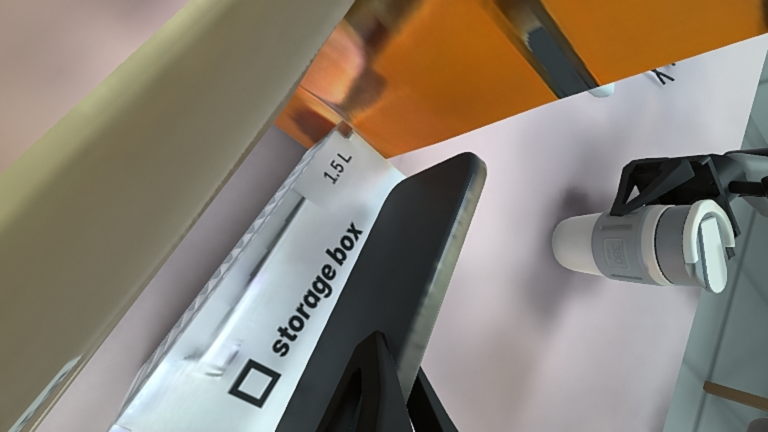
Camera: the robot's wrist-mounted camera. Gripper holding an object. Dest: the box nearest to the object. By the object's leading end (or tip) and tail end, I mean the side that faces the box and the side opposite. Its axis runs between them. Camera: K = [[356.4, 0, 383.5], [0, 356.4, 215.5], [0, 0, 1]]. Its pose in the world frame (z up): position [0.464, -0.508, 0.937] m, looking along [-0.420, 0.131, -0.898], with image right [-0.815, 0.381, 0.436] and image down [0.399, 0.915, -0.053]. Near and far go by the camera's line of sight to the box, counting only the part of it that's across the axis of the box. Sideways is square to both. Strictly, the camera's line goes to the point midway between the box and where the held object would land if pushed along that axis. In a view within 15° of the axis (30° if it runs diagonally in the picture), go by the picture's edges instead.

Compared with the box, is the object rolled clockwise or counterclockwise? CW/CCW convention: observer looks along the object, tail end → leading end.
Counterclockwise
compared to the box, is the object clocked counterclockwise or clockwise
counterclockwise
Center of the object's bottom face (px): (339,312)
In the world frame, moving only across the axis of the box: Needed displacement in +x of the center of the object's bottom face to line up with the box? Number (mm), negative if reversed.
6.3
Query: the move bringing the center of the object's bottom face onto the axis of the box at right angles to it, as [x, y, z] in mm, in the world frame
[6.3, -5.9, 0.0]
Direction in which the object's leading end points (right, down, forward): [-0.49, 0.16, 0.86]
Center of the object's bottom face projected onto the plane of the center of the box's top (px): (324,303)
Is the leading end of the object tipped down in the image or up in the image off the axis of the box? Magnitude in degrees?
Down, 7°
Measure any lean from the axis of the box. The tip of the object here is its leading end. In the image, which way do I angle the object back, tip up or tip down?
Tip up
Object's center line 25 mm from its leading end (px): (359,316)
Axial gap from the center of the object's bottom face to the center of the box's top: 28.8 mm
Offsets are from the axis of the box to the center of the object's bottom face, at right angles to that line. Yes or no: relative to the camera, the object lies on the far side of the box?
Yes
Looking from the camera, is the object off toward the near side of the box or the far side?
Far side
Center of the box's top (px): (311,299)
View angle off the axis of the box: 17°
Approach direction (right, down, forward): [-0.44, 0.05, 0.90]
